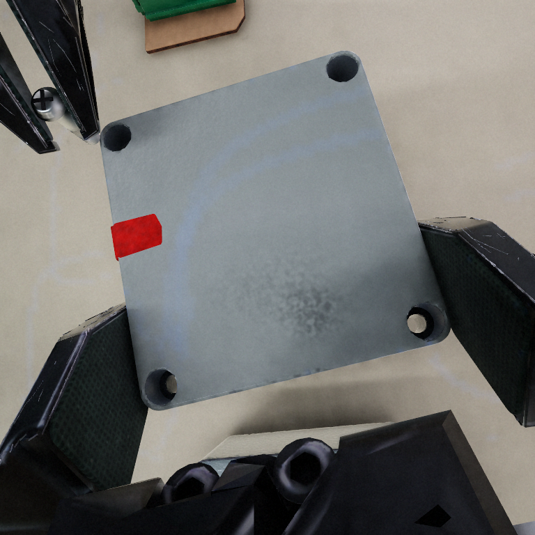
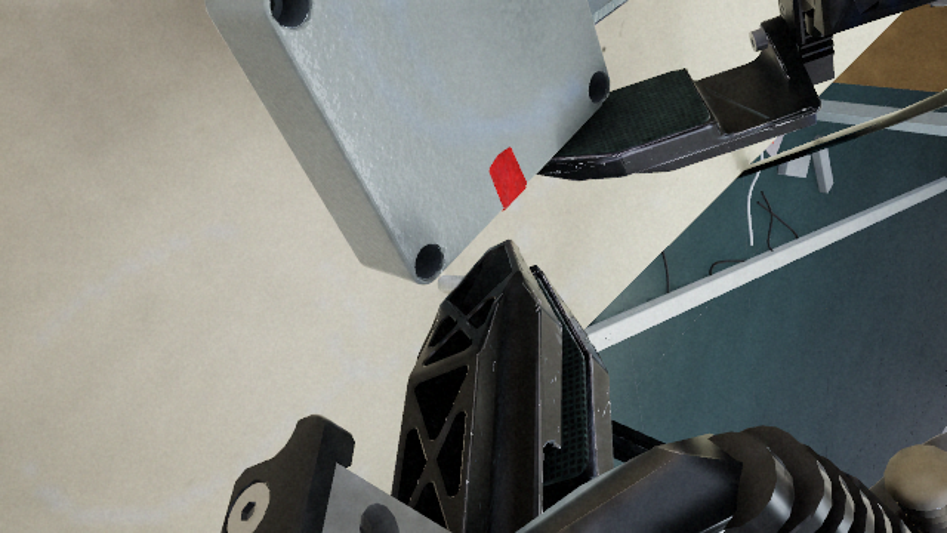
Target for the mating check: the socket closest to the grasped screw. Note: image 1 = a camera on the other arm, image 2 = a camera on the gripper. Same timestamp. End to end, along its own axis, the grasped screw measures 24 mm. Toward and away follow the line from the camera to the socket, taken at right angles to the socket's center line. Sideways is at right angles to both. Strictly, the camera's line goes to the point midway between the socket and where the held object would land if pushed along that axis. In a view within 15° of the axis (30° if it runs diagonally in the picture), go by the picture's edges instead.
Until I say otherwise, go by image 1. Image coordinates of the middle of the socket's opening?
(116, 137)
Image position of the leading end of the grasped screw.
(93, 138)
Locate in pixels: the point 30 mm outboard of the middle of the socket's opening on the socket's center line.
(39, 63)
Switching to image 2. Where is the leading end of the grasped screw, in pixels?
(441, 283)
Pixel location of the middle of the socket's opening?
(429, 262)
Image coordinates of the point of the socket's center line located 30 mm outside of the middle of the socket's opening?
(532, 298)
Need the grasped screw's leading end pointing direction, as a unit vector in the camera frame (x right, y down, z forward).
[-0.79, -0.05, 0.62]
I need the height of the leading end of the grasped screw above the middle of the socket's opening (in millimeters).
1.6
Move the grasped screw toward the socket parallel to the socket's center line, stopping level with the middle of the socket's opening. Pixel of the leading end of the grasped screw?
(436, 281)
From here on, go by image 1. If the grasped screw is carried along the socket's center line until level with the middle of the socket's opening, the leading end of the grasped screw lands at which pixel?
(97, 141)
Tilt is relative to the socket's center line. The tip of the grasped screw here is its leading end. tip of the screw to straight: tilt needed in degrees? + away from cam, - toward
-12°
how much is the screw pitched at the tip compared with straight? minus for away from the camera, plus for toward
-12°
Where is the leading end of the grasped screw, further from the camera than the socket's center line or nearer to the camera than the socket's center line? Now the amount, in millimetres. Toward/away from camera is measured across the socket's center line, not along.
3.7 mm further
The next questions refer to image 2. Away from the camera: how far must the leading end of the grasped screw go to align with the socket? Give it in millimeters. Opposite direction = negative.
-4.6
